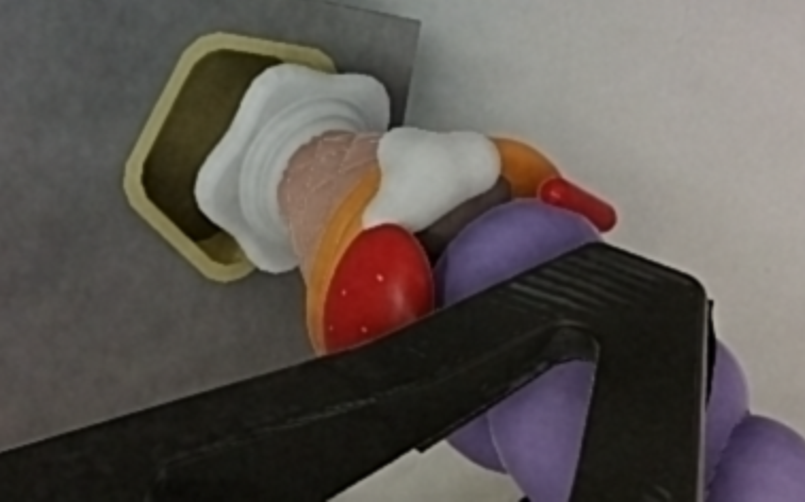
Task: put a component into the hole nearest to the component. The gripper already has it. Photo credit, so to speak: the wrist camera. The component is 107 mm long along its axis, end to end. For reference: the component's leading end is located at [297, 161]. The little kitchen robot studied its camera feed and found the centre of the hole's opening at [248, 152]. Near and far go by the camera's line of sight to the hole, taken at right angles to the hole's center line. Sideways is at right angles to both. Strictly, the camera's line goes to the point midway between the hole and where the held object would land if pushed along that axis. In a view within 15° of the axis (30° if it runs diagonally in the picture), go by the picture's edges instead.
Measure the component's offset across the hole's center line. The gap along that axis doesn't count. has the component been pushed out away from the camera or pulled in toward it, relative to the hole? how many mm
pushed out away from the camera, 6.4 mm
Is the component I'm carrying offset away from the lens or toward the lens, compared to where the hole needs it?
It's offset away from the lens.
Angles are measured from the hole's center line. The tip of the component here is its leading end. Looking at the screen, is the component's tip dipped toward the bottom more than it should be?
No
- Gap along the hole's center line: 7.5 mm
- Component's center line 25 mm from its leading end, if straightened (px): [377, 194]
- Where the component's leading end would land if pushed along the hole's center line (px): [277, 153]
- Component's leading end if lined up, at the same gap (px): [268, 161]
